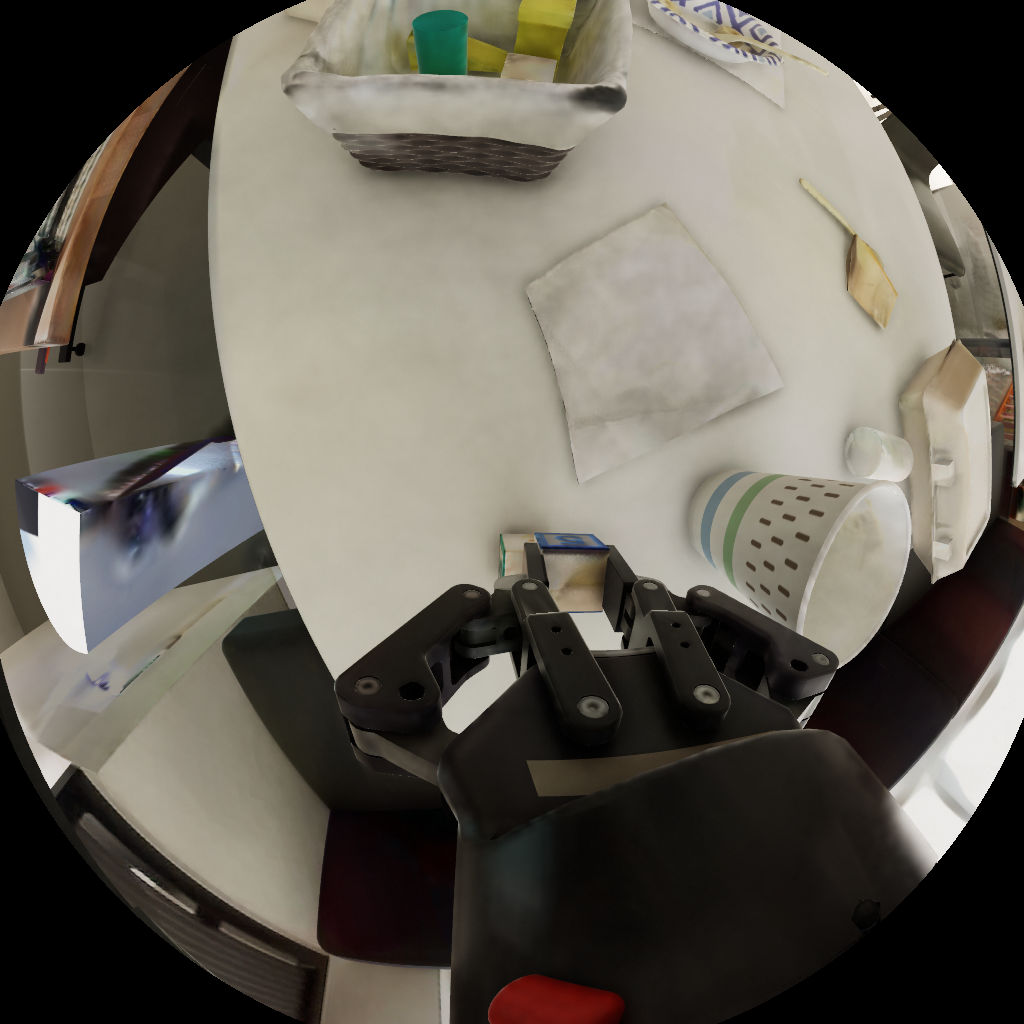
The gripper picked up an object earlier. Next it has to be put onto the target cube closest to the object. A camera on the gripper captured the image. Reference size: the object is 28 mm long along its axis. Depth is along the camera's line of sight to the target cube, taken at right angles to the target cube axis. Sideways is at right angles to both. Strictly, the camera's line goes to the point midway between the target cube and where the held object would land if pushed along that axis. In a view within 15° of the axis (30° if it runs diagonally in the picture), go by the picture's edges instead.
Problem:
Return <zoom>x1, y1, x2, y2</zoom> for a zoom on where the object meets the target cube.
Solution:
<zoom>470, 460, 660, 650</zoom>
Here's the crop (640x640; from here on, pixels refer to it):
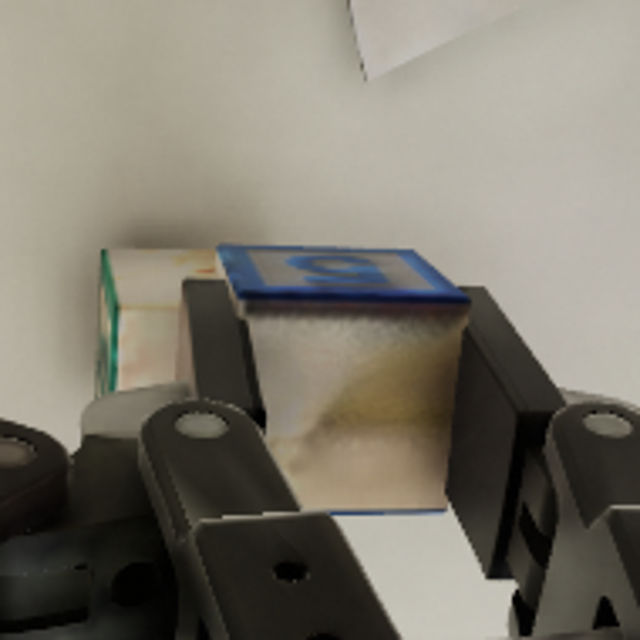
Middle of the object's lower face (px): (310, 343)
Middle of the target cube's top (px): (206, 400)
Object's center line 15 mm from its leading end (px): (328, 375)
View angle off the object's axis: 19°
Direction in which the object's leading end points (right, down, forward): [-0.04, -0.15, 0.99]
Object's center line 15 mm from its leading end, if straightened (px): (334, 386)
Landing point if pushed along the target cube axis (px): (303, 332)
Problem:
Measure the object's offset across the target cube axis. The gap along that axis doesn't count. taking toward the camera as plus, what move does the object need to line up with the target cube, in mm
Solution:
-3.3 mm
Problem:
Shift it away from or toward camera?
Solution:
Away
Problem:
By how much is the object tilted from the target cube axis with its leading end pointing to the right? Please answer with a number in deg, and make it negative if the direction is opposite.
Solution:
1
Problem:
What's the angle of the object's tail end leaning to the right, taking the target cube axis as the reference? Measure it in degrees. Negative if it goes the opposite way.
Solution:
-1
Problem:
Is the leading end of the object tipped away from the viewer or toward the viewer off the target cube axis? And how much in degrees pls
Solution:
7° away
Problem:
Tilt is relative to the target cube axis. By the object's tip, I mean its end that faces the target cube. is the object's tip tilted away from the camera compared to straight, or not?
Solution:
yes
